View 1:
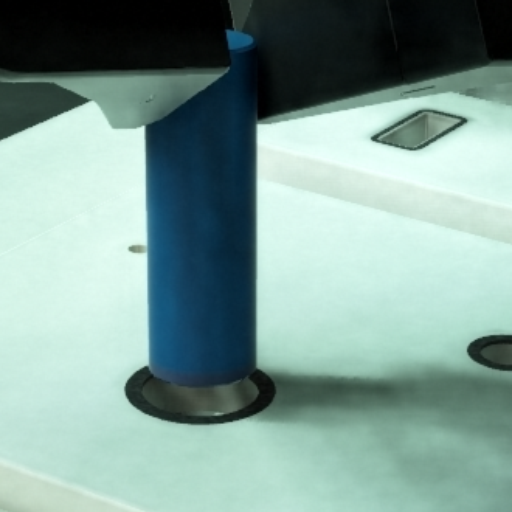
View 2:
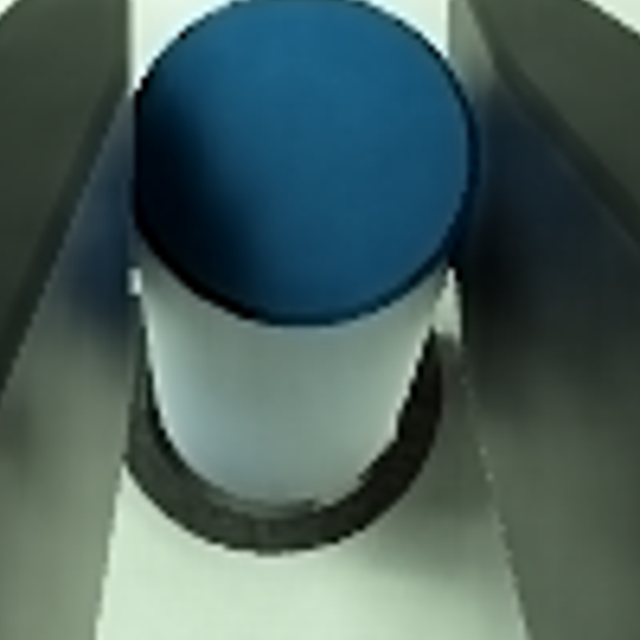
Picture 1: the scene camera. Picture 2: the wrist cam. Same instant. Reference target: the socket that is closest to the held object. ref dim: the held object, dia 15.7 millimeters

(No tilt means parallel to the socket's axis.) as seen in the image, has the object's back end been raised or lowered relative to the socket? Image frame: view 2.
it's been raised.
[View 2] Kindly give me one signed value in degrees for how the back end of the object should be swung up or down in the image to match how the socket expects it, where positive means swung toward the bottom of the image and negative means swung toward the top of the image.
+5.2°
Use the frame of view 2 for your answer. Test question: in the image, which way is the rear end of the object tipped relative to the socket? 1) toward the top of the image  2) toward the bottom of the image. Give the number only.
1
